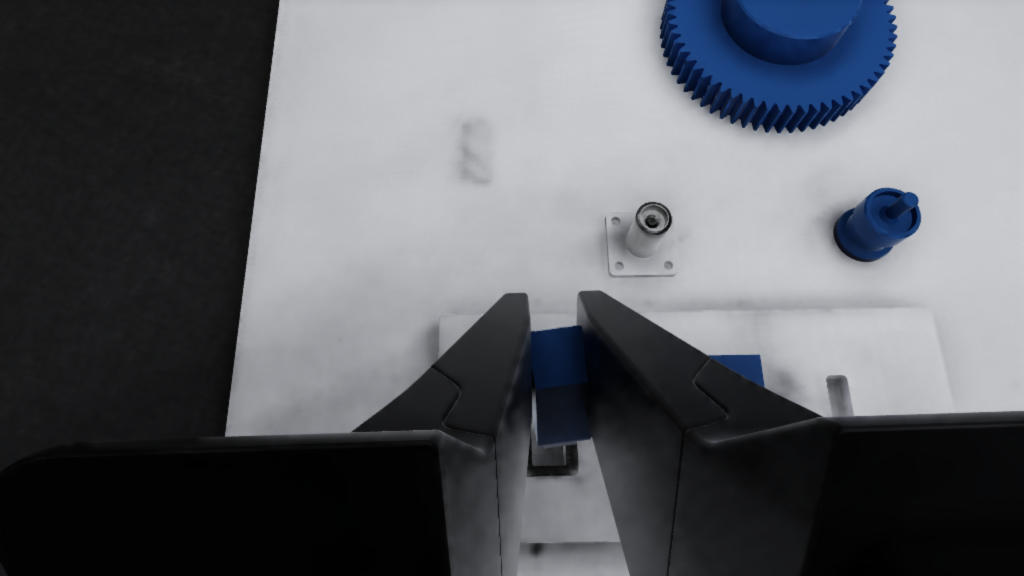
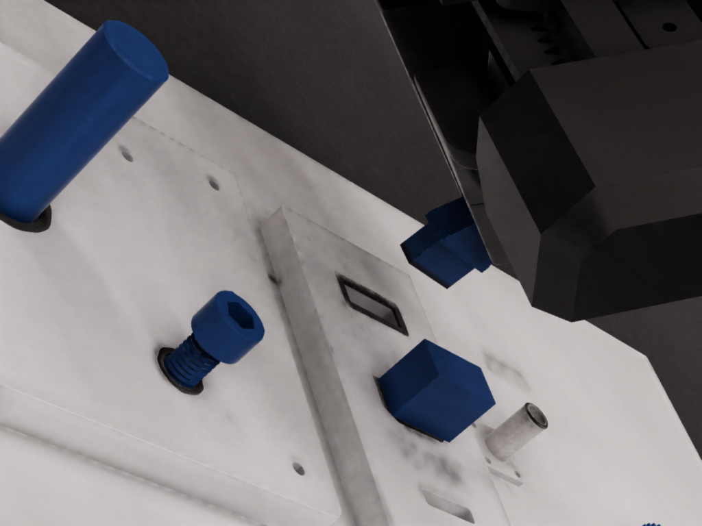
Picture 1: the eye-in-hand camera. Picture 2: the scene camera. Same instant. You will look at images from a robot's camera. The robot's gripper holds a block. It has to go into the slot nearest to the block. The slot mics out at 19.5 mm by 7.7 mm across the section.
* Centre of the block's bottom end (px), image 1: (552, 400)
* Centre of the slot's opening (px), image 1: (547, 420)
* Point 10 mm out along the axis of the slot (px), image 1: (550, 415)
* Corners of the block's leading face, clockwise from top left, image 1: (529, 358), (561, 354), (576, 444), (542, 448)
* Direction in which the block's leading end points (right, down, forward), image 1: [0.02, 0.43, 0.90]
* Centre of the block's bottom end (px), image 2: (423, 267)
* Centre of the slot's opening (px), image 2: (372, 304)
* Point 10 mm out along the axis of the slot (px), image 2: (399, 280)
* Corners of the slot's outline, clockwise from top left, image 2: (342, 280), (393, 307), (401, 328), (350, 301)
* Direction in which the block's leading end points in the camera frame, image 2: [-0.76, 0.59, 0.29]
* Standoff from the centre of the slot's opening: 16.8 mm
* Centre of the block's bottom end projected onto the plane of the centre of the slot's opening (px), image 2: (378, 308)
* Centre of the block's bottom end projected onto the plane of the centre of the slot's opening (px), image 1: (548, 411)
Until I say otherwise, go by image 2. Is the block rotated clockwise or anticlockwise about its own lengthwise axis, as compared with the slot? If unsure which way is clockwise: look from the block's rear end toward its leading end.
Anticlockwise
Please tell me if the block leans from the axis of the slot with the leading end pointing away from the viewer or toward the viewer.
Toward
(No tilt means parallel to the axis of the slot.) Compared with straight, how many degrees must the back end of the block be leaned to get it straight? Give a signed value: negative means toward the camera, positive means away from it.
-5°
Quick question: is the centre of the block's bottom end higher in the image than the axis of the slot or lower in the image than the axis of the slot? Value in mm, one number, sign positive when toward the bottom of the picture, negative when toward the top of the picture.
1.6
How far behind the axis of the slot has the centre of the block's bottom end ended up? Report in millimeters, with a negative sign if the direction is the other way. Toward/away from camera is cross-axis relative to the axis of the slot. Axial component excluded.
1.4
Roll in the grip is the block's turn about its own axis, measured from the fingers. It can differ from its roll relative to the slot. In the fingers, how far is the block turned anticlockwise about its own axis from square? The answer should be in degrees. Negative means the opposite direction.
6
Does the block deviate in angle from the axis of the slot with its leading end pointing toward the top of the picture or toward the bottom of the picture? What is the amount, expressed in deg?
Up, 5 degrees
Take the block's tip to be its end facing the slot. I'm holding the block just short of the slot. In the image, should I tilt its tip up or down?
Down
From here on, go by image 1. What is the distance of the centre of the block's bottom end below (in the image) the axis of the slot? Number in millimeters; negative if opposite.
-2.1
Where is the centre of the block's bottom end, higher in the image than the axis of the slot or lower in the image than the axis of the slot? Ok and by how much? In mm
Higher, 2.1 mm
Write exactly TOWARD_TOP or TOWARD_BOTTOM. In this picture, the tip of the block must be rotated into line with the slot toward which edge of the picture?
TOWARD_TOP
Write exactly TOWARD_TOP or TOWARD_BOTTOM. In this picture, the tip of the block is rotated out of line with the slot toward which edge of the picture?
TOWARD_BOTTOM
